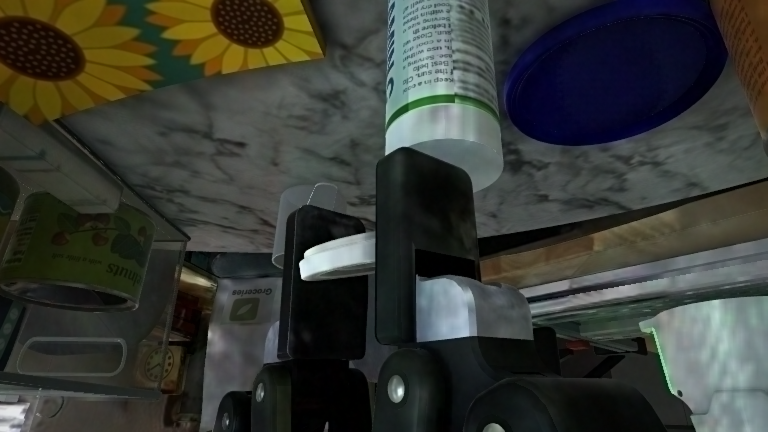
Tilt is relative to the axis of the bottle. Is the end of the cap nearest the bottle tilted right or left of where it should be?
left
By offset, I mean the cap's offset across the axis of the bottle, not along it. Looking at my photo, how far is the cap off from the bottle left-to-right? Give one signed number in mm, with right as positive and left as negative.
-17.2 mm
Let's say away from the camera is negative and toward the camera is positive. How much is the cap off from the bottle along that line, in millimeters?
+1.0 mm
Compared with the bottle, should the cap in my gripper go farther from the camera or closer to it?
It should go farther from the camera.
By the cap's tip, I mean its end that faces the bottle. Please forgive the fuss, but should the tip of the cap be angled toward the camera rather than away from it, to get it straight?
No
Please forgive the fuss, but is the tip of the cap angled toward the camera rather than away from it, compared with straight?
Yes
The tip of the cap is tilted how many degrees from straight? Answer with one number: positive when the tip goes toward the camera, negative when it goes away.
+13.7°
